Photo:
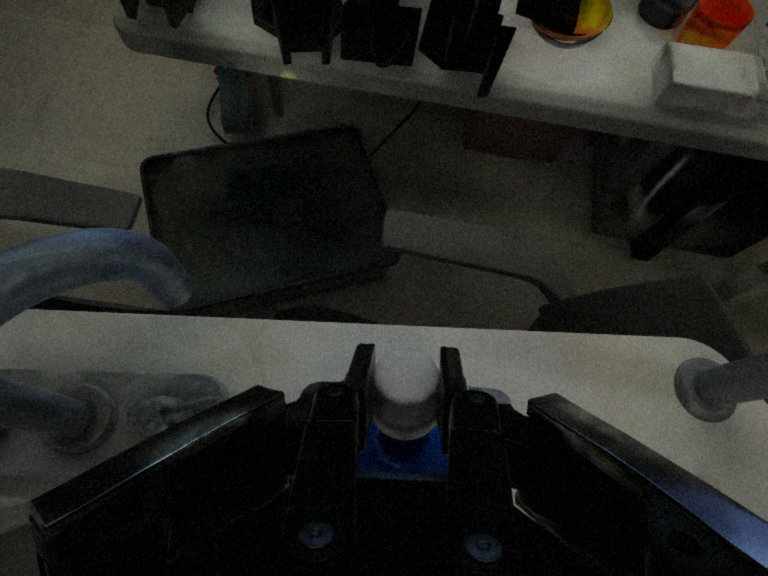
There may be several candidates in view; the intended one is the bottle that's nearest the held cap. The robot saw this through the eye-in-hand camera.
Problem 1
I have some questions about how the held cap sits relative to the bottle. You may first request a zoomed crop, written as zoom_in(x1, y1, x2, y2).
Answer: zoom_in(320, 290, 510, 480)
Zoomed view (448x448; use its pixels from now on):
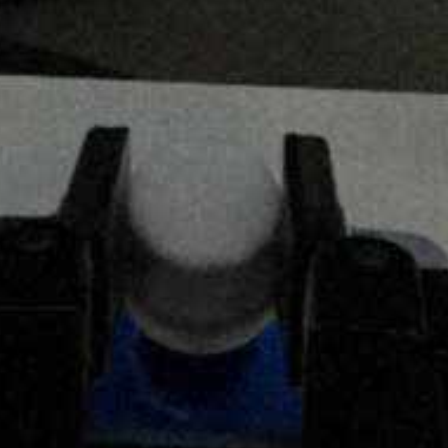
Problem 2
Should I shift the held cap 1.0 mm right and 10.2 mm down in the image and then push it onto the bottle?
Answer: Not yet. Swing the held cap's tail end 6° right and 20° down in the image, pivoting on its leading end. Then make that move, and slide it straight on.
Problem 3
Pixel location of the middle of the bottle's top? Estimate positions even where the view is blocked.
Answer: x=197, y=350
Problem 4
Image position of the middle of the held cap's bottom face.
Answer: x=201, y=275
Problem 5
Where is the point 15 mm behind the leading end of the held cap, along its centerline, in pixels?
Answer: x=202, y=226
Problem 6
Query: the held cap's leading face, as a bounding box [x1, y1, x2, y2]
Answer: [118, 202, 284, 355]
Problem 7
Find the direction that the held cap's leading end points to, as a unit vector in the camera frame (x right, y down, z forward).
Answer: [0.01, 0.65, 0.76]
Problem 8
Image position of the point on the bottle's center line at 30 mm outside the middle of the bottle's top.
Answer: x=227, y=335
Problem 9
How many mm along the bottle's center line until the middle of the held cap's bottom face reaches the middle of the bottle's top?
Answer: Unclear when looking along the axis: probably 0 to 18 mm. A look from the side would settle it.
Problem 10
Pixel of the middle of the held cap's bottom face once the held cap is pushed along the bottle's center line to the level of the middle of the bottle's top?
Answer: x=190, y=284
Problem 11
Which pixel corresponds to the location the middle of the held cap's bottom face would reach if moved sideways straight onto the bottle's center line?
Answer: x=208, y=344
